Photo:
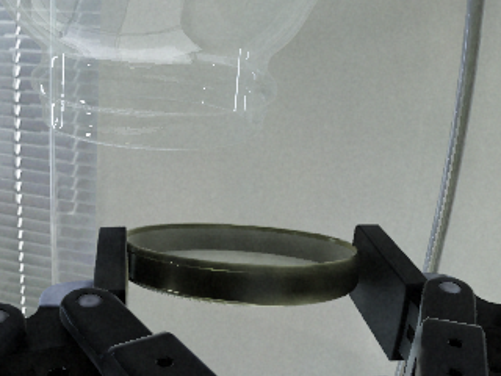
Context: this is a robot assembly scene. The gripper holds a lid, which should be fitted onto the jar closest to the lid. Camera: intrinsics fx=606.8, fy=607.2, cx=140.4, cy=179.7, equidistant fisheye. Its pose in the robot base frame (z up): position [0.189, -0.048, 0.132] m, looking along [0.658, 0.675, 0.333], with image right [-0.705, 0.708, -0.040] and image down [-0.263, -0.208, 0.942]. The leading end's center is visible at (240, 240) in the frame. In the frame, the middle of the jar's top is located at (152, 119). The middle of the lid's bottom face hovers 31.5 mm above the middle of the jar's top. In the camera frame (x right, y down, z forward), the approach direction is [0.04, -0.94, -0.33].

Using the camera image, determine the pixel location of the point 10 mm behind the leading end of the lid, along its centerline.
(238, 275)
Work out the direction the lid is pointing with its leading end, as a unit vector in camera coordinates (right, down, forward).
[0.05, -1.00, -0.07]
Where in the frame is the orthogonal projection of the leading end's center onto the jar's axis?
(147, 230)
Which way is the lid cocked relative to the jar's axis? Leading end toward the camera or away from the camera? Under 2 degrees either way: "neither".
Away
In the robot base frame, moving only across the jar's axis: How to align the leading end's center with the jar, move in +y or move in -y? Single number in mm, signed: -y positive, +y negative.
15.0
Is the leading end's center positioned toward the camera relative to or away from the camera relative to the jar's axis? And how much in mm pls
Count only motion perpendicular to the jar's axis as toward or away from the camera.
Toward, 1.7 mm
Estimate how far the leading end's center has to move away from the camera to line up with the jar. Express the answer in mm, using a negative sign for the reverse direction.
1.7
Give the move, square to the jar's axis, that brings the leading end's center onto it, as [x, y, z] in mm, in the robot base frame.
[21.5, -15.0, 0.0]
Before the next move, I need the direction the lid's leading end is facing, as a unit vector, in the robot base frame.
[0.18, 0.19, -0.96]
